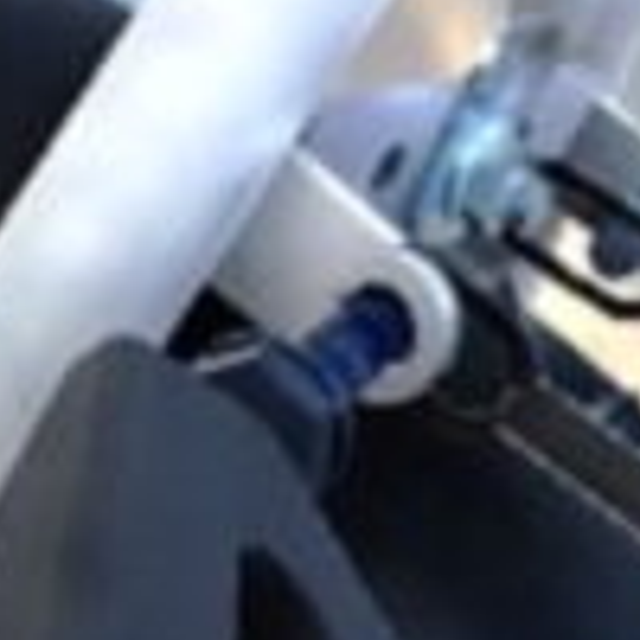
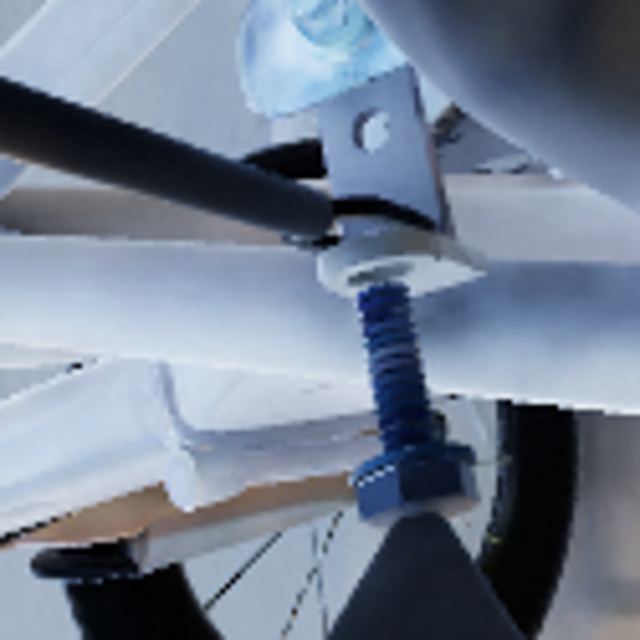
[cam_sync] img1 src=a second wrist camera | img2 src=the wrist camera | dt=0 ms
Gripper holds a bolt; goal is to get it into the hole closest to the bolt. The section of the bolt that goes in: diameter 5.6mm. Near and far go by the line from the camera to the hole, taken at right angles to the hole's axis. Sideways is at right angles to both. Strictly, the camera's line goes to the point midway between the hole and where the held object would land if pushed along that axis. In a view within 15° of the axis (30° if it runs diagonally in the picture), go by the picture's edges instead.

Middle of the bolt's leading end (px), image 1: (365, 336)
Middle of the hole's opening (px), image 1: (373, 327)
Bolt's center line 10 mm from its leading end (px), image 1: (313, 380)
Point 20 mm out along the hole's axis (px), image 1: (236, 385)
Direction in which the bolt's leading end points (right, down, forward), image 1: [0.40, -0.30, 0.87]
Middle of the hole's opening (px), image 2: (380, 274)
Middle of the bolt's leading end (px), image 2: (382, 294)
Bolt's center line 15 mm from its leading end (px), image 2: (408, 440)
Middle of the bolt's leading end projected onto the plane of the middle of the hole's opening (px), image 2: (377, 273)
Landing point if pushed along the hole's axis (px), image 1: (379, 331)

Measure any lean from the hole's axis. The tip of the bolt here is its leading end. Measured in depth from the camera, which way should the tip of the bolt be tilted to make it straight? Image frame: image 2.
Toward the camera

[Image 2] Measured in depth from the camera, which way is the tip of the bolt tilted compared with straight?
Away from the camera

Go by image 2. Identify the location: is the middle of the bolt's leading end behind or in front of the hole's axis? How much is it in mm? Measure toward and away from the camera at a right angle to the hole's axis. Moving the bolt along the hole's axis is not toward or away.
0 mm

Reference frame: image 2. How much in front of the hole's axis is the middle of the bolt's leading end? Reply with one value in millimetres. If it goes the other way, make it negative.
0

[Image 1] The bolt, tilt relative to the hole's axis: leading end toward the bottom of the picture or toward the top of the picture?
Up

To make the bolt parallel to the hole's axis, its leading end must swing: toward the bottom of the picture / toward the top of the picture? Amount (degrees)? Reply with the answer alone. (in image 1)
8° down

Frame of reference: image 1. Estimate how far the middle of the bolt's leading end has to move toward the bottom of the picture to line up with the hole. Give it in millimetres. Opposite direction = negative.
0
